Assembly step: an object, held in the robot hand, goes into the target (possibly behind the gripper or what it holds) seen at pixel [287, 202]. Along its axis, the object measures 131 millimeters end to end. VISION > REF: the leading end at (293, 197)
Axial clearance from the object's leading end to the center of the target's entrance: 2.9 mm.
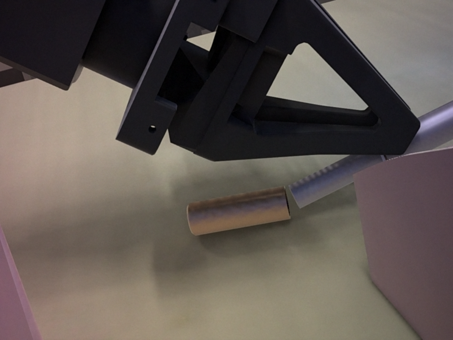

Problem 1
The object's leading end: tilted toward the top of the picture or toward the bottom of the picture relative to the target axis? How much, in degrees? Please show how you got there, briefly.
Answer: Leading end at (293, 197)
50 mm back along its center line: (409, 139)
If it were straight, that would be at (423, 173)
The difference has a component of 36.2 px toward the top of the picture
At about 2.61 px/mm, that's 36.2 / 2.61 = 13.9 mm
Its rear end leans asin(13.9 / 50) = 16° that way, so its leading end points toward the bottom of the picture
So: 16° down
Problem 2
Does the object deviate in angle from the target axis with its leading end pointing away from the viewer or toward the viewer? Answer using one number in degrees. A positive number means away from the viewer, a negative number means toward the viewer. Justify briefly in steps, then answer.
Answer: If it were straight, the object would be seen about 87° from end-on
It's seen about 92° from end-on
Its rear end leans 92 - 87 = 5° away from the viewer, so its leading end points toward the viewer
So: -5
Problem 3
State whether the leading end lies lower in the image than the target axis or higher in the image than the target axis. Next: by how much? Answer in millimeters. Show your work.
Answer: Leading end at (293, 197), target at (287, 202)
Gap along the axis ≈ 2.9 mm
Pushed straight in, it lands at (286, 198)
Its miss has a component of 3.7 px toward the top of the picture
Scale that way ≈ 2.57 px/mm
Offset = 3.7 / 2.57 = 1.4 mm
So: 1.4 mm higher
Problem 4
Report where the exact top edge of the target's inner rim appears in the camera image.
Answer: (284, 187)
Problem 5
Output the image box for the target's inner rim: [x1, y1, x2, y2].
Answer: [284, 187, 290, 216]
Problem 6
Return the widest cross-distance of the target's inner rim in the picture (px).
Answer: 29
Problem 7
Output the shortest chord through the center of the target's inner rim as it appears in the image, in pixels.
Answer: 2
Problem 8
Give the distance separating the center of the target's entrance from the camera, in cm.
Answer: 30.2 cm
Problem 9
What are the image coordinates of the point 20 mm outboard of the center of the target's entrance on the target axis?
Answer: (338, 193)
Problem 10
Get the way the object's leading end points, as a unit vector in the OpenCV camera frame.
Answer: [-0.90, 0.44, 0.02]
